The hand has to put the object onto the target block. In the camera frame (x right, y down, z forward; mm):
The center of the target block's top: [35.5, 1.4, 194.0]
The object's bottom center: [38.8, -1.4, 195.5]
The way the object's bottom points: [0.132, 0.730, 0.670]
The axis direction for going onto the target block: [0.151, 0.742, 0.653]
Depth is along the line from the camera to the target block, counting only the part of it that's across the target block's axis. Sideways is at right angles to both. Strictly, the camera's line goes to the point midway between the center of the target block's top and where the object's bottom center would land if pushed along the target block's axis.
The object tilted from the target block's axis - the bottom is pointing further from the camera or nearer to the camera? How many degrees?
Further, 1°
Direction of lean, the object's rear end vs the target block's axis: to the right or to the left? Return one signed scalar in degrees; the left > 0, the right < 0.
-1
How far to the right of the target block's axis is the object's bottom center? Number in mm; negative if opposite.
3.0
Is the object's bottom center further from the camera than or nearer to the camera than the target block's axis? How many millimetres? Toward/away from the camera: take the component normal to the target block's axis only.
Further, 3.3 mm
